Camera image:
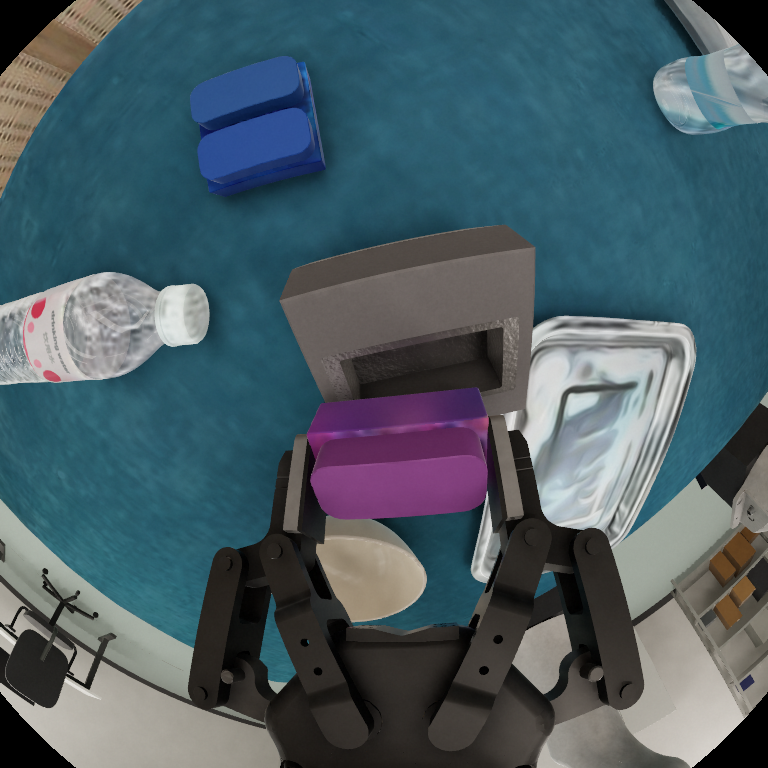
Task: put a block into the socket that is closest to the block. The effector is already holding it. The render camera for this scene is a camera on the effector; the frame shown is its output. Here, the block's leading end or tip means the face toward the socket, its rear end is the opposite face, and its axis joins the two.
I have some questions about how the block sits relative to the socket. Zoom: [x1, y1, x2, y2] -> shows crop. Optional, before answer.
[210, 160, 620, 570]
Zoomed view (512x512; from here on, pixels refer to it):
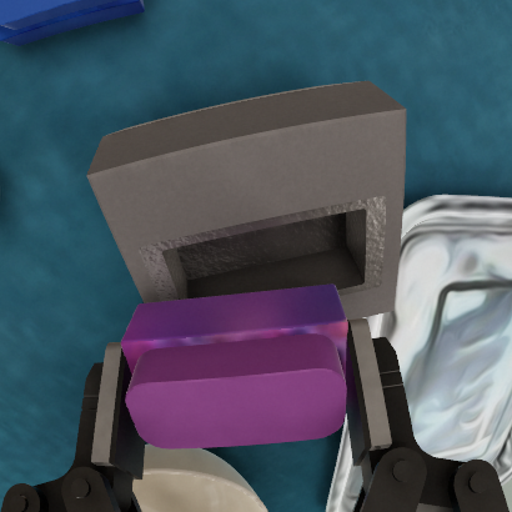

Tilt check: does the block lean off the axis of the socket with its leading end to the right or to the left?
Right

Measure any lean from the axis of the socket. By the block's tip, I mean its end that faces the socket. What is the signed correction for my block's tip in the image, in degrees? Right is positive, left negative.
-4.1°

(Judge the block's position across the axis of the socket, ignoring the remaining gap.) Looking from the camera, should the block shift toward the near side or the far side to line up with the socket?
Near side

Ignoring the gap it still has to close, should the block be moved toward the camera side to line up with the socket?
Yes

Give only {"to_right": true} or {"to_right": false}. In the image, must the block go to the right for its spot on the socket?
{"to_right": true}

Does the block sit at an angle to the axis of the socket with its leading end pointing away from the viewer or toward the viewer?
Away

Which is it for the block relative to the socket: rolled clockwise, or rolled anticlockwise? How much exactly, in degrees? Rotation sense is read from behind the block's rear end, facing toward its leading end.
Clockwise, 3.9°

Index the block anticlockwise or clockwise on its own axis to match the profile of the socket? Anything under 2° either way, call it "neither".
Anticlockwise

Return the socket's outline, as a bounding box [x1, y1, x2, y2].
[161, 207, 366, 321]

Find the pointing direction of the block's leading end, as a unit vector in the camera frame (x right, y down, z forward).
[0.05, -0.47, 0.88]

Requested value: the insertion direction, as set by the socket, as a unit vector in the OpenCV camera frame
[-0.07, -0.66, 0.74]

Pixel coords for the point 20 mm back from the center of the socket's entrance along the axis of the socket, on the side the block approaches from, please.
(283,313)

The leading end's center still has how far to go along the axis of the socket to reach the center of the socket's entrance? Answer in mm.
13.4 mm

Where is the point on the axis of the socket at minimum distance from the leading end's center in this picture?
(279,297)

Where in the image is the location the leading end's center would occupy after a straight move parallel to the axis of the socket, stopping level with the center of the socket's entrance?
(236,304)
